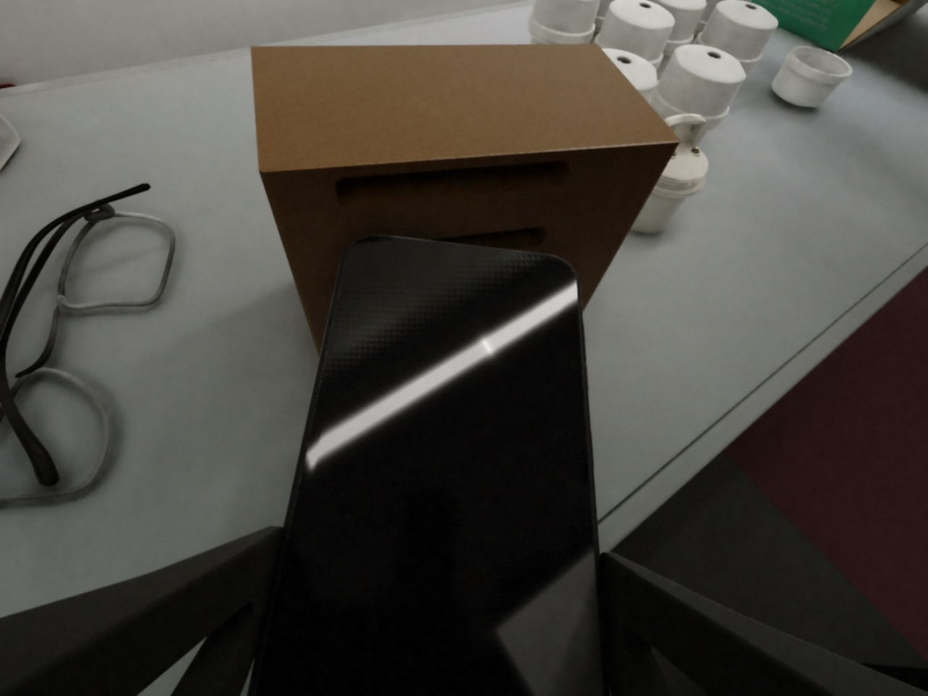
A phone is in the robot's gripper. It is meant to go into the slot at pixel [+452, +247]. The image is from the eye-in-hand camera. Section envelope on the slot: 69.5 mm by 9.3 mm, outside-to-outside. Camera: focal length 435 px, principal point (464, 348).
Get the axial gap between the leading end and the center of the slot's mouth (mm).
13.7 mm
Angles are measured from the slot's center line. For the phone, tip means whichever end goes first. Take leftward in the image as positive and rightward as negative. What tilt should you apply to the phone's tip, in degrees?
20°
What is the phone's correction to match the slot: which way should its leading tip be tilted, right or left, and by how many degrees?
Left, 20 degrees
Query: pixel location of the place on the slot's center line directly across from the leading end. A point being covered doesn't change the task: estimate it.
(463, 277)
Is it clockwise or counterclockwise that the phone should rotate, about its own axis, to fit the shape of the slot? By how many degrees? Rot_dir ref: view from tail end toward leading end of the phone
Clockwise, 1 degree
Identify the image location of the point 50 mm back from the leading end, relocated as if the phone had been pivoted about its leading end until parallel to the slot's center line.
(522, 400)
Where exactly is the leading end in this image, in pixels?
(465, 250)
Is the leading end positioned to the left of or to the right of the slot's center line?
Right
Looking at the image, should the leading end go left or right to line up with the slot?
Left
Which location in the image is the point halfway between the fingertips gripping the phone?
(442, 567)
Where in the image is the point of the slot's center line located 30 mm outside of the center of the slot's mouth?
(478, 318)
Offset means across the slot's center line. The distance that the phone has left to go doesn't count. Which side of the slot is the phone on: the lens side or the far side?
the lens side
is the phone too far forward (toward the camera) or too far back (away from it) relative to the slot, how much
too far forward, 12.0 mm
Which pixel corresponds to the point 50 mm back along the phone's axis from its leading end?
(453, 414)
